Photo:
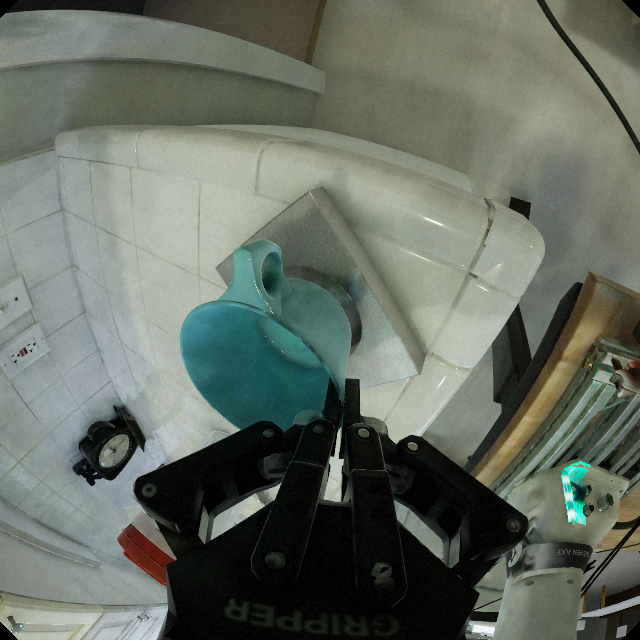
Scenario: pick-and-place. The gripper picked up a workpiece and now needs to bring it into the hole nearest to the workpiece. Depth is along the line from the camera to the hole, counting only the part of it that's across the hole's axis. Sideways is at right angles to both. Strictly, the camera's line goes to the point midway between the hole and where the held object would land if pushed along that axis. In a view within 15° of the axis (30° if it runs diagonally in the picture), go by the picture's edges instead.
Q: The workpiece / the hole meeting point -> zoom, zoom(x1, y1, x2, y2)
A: zoom(230, 220, 480, 470)
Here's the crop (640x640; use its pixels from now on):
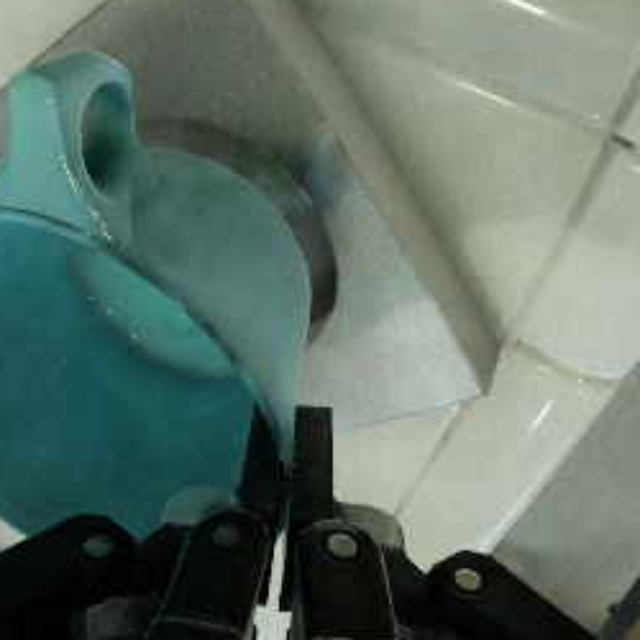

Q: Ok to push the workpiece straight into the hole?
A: No. Tilt the workpiece's tail end 3° left and 2° to the far side, pivoting on its leading end. Shift the workpiece 3 mm to the far side. Then push it straight in.

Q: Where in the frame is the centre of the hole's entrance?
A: (201, 250)

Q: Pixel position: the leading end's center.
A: (185, 266)

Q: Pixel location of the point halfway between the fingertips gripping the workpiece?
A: (287, 440)

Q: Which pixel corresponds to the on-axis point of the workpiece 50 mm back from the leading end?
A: (90, 387)

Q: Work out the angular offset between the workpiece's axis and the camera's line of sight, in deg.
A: 41°

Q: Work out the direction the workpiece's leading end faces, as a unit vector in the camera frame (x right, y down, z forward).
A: [0.36, -0.51, 0.78]

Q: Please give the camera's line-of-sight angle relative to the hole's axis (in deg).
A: 42°

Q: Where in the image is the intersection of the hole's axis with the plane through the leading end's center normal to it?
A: (179, 273)

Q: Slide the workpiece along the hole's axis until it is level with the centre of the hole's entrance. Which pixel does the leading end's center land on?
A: (206, 243)
